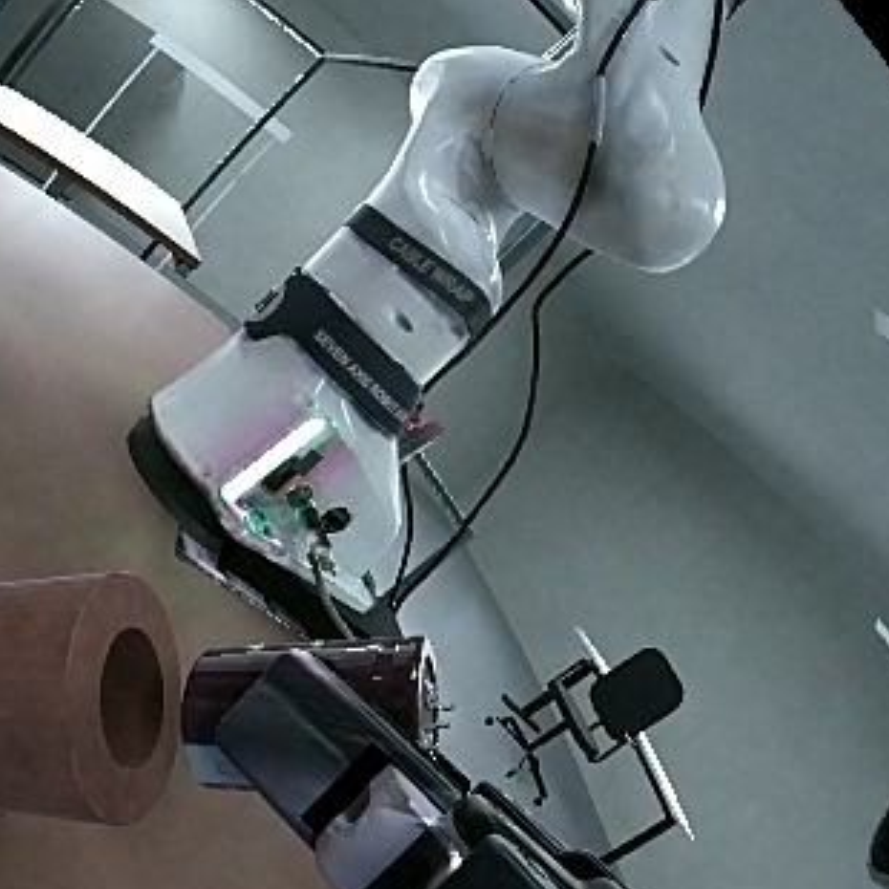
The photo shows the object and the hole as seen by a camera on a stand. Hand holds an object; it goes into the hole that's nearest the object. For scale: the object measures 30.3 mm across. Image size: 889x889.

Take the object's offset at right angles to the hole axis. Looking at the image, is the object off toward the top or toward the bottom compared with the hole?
It's off toward the bottom of the image.
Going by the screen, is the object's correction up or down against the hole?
The correction is up on the screen.
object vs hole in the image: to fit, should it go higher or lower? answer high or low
high
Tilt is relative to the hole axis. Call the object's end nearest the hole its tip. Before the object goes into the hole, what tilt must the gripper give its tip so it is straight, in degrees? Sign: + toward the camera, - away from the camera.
+9°
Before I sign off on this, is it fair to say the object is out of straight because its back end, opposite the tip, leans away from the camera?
No
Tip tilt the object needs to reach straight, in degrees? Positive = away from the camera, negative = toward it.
-9°
